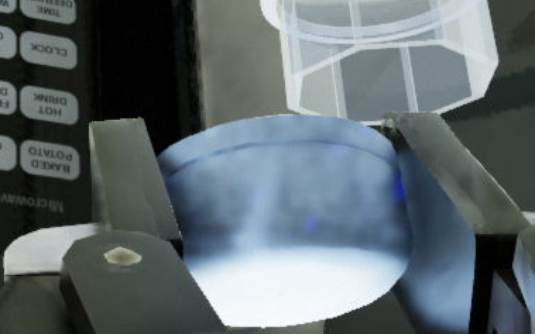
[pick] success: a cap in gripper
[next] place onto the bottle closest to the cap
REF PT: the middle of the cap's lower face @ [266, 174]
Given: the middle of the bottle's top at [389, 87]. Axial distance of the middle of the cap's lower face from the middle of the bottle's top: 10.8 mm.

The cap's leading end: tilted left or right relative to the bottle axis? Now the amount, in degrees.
left, 3 degrees

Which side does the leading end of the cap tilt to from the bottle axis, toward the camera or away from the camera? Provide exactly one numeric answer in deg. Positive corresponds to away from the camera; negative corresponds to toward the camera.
6

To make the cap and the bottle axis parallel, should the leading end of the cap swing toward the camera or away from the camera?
toward

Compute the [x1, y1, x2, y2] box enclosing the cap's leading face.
[140, 111, 395, 228]

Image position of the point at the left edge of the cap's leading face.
[141, 191]

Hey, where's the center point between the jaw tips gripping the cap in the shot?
[257, 185]

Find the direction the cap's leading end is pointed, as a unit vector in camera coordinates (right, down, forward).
[-0.02, -0.85, 0.53]

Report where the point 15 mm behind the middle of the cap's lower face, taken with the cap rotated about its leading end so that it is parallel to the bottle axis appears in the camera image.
[276, 287]
